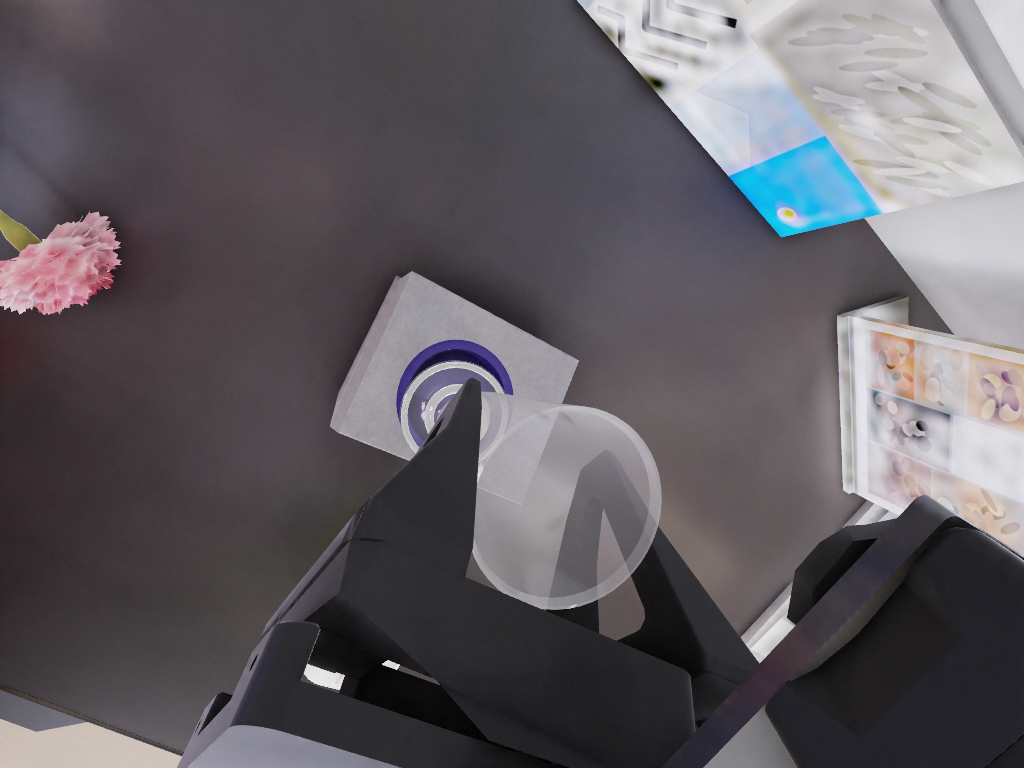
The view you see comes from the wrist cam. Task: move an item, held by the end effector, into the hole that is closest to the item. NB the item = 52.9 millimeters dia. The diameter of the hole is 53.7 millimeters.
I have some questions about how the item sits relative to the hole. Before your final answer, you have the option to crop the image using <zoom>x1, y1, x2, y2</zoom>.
<zoom>300, 110, 910, 720</zoom>
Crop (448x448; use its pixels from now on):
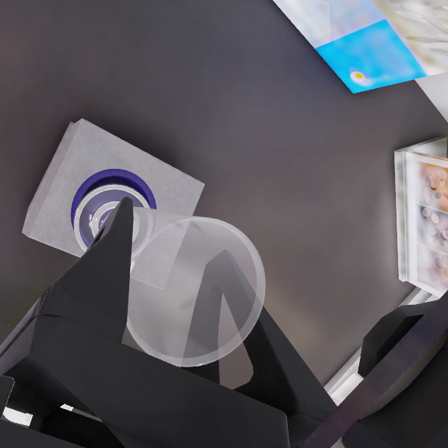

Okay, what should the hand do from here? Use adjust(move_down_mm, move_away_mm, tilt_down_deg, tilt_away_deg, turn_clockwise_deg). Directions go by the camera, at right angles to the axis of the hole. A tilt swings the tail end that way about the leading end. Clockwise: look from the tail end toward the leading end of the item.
adjust(-7.0, 6.0, -6, 7, 0)
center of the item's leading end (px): x=113, y=224
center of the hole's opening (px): x=115, y=213
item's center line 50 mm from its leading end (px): x=130, y=237
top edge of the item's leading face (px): x=122, y=184
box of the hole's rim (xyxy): [78, 175, 150, 252]
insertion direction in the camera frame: [-0.41, -0.02, 0.91]
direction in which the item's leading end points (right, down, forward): [-0.28, -0.09, 0.96]
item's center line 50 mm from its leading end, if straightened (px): x=142, y=230
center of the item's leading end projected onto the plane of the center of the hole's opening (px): x=105, y=222
